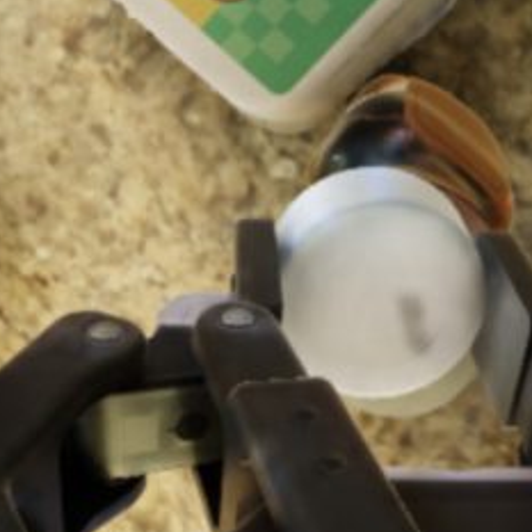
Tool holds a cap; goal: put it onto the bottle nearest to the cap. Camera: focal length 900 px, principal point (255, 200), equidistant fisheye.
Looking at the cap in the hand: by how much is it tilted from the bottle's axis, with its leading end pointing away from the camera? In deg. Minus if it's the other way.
7

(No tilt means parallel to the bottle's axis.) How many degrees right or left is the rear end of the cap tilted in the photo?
10° right.

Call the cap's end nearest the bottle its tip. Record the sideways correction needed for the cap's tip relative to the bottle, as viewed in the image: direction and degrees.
Right, 10°

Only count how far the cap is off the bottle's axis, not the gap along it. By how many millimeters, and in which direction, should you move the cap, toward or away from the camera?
23.0 mm away from the camera

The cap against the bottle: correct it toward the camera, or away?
away
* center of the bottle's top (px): (395, 351)
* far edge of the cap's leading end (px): (360, 358)
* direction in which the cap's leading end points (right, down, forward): [0.00, -0.29, 0.96]
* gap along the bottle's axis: 6.3 mm
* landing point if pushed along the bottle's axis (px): (372, 252)
